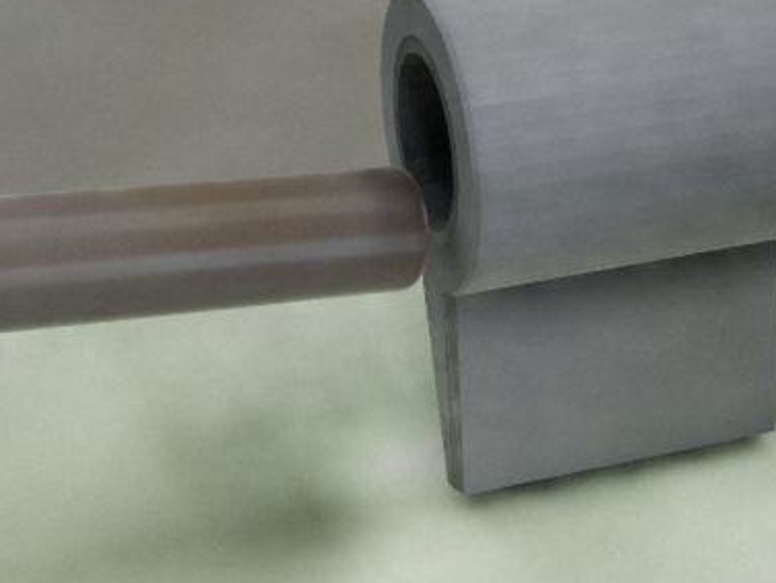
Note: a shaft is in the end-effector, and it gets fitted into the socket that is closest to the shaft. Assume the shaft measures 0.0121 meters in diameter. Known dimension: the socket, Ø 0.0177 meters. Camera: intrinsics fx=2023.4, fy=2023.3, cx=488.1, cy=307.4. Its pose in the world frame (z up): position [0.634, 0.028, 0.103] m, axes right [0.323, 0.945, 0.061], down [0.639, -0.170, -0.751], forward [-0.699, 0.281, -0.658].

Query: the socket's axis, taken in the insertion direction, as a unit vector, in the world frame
[0.00, 1.00, 0.00]

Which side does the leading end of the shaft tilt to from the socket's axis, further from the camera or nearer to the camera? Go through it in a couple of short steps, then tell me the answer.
If it were straight, the shaft would be seen about 76° from end-on
It's seen about 64° from end-on
Its back end leans 76 - 64 = 12° nearer to the camera, so its leading end points further from the camera
=> Further

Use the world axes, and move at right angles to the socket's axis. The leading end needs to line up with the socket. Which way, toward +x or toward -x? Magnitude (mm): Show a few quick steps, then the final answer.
Move toward the bottom of the picture ≈ -7.9 mm, along [0.63, 0.00, -0.77]
Move further from the camera ≈ -0.1 mm, along [-0.77, 0.00, -0.63]
x: -7.9 × 0.63 + -0.1 × -0.77 = -4.9 mm
=> -x, 4.9 mm

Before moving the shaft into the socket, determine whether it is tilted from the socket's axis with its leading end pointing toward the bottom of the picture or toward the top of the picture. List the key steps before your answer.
Leading end at (405, 227)
30 mm back along its center line: (107, 254)
If it were straight, that would be at (98, 278)
The difference has a component of 23.2 px toward the top of the picture
At about 10.89 px/mm, that's 23.2 / 10.89 = 2.1 mm
Its back end leans asin(2.1 / 30) = 4° that way, so its leading end points toward the bottom of the picture
=> Down

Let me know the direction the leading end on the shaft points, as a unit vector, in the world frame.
[-0.10, 0.98, -0.18]

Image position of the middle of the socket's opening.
(424, 142)

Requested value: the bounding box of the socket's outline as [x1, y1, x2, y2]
[398, 50, 453, 232]

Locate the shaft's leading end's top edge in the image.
(399, 165)

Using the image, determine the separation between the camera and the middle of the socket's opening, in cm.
19.8 cm

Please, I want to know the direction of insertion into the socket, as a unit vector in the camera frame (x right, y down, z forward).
[0.94, -0.17, 0.28]

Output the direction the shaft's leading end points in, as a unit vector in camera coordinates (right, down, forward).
[0.88, -0.10, 0.46]

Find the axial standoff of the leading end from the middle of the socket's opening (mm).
3.2 mm

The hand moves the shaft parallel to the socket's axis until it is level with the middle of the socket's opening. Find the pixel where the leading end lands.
(437, 222)
